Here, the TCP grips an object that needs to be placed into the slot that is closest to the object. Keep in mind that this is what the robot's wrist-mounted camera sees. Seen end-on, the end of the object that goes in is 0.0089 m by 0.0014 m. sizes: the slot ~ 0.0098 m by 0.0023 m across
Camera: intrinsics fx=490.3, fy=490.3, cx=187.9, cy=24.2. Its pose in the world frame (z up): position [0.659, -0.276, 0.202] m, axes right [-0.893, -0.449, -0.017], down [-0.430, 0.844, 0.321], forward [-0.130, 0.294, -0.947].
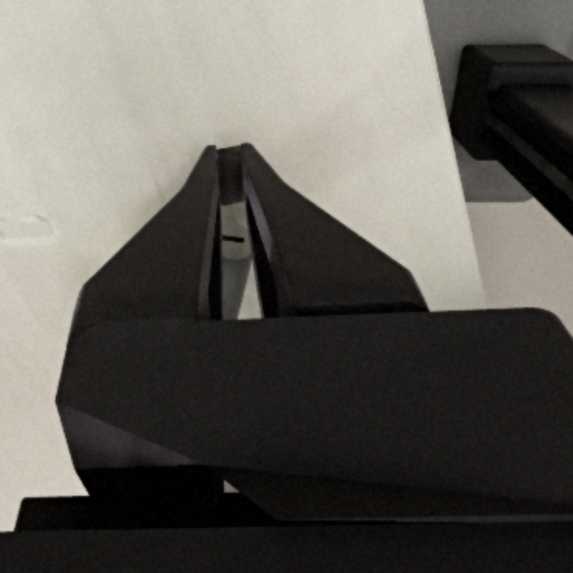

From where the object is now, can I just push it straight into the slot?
No. Tilt the object's rear end 14.0° right and 5.1° away from the camera, pivoting on its leading end. Roll it 8.6° clockwise, as seen from its rear end. Shift the object 1.6 mm right and 2.8 mm away from the camera. Then guide it straight in.
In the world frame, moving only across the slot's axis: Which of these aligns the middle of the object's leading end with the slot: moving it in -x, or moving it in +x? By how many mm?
2.0 mm -x
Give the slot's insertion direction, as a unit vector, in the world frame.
[-0.31, 0.95, 0.00]
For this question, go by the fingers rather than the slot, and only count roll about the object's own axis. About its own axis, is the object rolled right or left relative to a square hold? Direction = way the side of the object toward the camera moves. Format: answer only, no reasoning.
right
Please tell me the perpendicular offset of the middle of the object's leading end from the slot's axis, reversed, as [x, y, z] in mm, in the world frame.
[-2.0, -0.6, -2.4]
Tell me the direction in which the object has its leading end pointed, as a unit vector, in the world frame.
[-0.54, 0.84, -0.03]
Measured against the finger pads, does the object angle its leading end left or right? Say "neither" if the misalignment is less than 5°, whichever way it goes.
neither
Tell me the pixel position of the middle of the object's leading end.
(232, 202)
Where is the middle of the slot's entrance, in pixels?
(229, 238)
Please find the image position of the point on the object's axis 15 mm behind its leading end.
(229, 163)
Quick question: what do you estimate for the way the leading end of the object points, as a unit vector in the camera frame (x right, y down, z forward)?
[0.11, 0.93, 0.35]
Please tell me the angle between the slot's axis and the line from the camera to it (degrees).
49.2
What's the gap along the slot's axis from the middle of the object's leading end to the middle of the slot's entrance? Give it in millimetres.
16.0 mm
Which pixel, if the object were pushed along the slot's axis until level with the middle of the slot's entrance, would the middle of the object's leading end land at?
(223, 243)
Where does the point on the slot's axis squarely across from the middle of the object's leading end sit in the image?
(238, 198)
